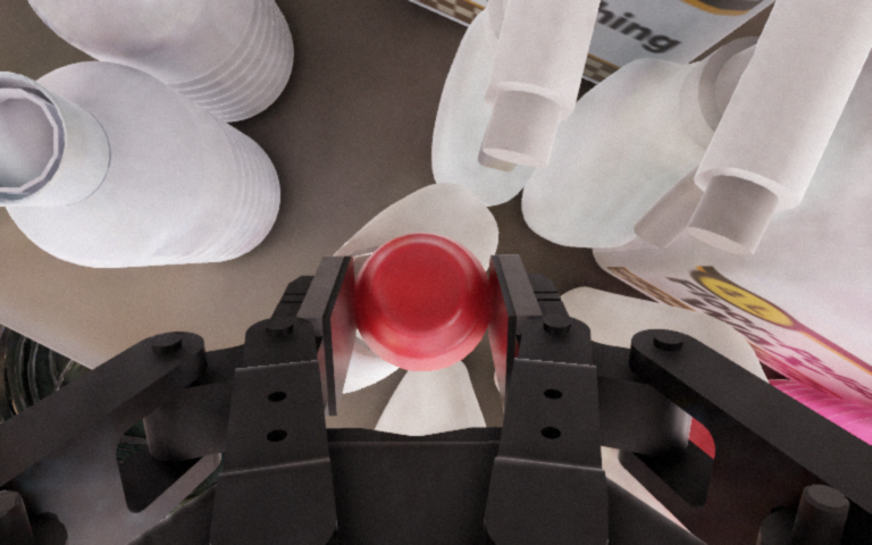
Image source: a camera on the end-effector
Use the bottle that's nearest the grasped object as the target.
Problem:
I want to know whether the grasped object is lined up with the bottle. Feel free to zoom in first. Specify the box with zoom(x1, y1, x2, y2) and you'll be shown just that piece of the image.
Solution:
zoom(200, 110, 540, 450)
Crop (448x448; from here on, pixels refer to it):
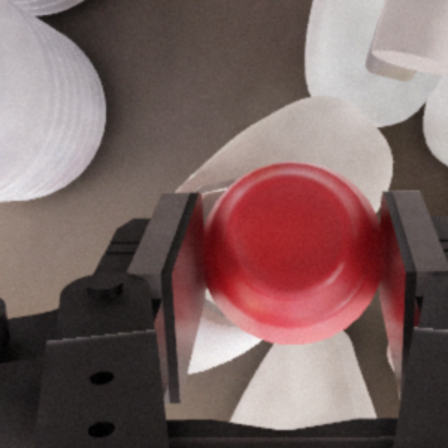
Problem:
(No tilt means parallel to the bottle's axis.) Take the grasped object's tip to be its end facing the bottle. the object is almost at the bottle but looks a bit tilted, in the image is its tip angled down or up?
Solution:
its tip is angled down.
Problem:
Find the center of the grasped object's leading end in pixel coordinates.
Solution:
(292, 252)
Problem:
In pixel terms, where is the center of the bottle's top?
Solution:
(237, 246)
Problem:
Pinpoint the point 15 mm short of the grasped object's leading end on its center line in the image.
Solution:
(291, 244)
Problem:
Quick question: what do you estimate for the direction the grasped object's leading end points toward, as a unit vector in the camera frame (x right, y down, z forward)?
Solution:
[0.00, 0.14, 0.99]
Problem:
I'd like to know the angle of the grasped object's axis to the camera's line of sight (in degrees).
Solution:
5.5
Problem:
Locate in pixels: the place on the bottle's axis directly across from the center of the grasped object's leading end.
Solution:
(235, 249)
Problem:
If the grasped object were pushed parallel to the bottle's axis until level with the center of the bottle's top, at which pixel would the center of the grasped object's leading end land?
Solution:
(293, 249)
